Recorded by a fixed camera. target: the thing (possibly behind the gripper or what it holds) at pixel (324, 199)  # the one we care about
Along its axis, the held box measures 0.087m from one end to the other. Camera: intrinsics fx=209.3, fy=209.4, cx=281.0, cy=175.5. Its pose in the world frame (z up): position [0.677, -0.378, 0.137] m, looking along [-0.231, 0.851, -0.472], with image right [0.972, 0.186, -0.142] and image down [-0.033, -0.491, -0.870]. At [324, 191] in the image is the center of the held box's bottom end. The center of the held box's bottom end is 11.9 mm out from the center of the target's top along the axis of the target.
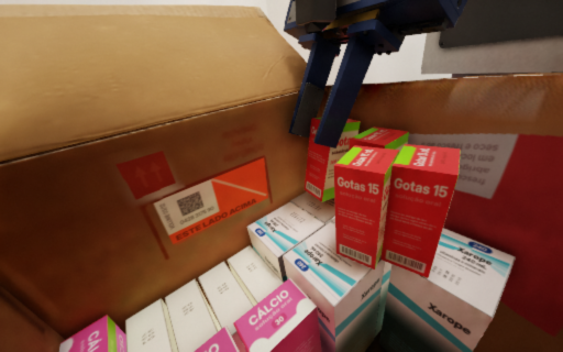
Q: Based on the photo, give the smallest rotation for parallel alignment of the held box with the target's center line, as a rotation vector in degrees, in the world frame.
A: [5, -10, 0]

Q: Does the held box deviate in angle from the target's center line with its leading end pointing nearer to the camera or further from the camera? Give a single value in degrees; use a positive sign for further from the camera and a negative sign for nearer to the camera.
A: -4.5

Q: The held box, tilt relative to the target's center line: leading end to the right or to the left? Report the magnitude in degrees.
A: Left, 10.1°

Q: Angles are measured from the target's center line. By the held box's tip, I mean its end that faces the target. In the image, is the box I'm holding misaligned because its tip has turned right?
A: No

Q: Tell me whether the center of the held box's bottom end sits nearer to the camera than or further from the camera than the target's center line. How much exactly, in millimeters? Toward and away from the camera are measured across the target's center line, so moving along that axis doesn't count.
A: Can't tell exactly from this view: somewhere between 8 mm nearer and 3 mm further. A closer look or another angle would help.

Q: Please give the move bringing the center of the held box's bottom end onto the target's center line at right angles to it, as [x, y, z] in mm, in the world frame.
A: [-0.8, 1.4, 0.0]

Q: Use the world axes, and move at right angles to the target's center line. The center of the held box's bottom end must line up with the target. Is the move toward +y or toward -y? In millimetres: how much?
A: Unclear from this view: probably between 7 mm -y and 4 mm +y. I'd look again from closer, or from another side.

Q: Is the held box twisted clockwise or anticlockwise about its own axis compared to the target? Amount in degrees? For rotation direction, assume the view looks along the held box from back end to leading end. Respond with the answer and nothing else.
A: Clockwise, 4.2°

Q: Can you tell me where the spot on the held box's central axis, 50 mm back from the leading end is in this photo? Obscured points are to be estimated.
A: [330, 153]

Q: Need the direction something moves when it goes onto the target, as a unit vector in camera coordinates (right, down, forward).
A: [0.14, 0.87, 0.47]

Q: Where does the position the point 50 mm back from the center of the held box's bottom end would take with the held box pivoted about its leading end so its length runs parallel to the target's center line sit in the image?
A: [322, 154]

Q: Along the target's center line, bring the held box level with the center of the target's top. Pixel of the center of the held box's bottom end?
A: [325, 199]
